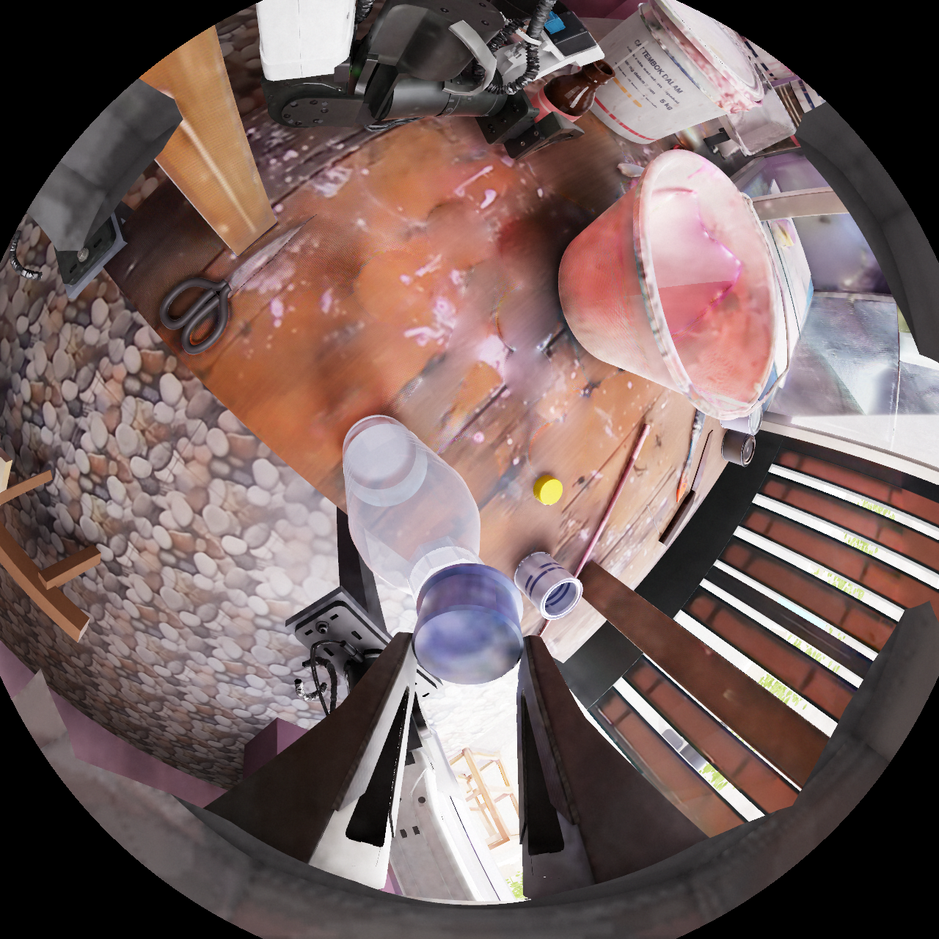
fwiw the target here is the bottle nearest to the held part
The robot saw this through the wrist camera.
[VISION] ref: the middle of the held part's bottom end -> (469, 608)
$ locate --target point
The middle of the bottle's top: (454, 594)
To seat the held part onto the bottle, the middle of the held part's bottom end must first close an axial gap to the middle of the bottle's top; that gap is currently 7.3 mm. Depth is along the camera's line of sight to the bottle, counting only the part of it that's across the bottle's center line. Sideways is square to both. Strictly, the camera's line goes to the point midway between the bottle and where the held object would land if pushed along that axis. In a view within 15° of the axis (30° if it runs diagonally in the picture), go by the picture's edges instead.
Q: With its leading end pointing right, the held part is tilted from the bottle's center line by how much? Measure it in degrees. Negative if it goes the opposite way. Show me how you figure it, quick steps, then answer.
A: Leading end at (469, 608)
20 mm back along its center line: (467, 651)
If it were straight, that would be at (495, 650)
The difference has a component of 24.7 px left
At about 3.72 px/mm, that's 24.7 / 3.72 = 6.6 mm
Its back end leans asin(6.6 / 20) = 19° that way, so its leading end points right
So: +19
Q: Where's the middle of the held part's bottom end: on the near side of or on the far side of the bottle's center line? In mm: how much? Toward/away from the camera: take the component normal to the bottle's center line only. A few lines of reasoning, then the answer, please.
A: Leading end at (469, 608), bottle at (454, 594)
Gap along the axis ≈ 7.3 mm
Pushed straight on, it lands at (461, 595)
Its miss has a component of 3.8 px to the far side
Scale that way ≈ 2.29 px/mm
Offset = 3.8 / 2.29 = 1.7 mm
So: far side, 1.7 mm
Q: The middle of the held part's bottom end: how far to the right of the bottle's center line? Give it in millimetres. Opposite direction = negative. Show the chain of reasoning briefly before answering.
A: Leading end at (469, 608), bottle at (454, 594)
Gap along the axis ≈ 7.3 mm
Pushed straight on, it lands at (461, 595)
Its miss has a component of 5.6 px right
Scale that way ≈ 3.04 px/mm
Offset = 5.6 / 3.04 = 1.8 mm
So: +1.8
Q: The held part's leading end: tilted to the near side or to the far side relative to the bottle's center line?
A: far side
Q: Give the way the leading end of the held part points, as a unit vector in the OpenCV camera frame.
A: [0.03, -0.23, 0.97]
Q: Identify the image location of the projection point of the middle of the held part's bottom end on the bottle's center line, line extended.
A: (462, 607)
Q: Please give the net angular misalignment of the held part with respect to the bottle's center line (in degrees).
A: 23 degrees
